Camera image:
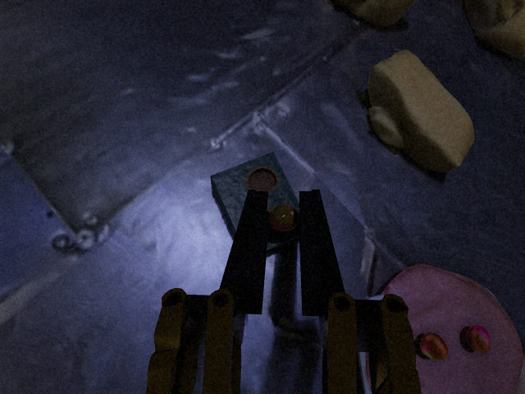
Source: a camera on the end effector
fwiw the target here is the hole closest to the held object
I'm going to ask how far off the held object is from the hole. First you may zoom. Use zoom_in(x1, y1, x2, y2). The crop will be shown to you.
zoom_in(240, 190, 340, 290)
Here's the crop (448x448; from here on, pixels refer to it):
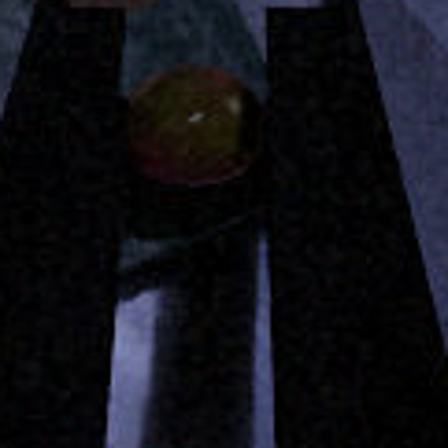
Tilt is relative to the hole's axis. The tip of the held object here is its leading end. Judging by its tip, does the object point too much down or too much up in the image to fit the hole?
down
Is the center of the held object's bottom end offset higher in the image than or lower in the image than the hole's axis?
lower
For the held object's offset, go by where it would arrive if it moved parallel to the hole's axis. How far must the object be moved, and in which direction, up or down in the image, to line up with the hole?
4 mm up
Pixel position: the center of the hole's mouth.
(184, 137)
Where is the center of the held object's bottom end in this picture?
(190, 133)
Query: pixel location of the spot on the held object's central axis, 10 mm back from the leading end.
(208, 112)
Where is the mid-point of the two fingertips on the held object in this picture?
(195, 72)
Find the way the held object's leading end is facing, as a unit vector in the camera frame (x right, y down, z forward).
[-0.18, 0.36, 0.91]
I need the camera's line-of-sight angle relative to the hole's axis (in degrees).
16
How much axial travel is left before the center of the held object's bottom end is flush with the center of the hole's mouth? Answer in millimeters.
26 mm
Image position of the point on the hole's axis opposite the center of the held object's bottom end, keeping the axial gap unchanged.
(220, 104)
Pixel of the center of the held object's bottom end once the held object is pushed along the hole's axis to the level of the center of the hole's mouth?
(157, 164)
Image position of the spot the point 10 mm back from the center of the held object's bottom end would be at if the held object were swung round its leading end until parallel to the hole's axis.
(206, 119)
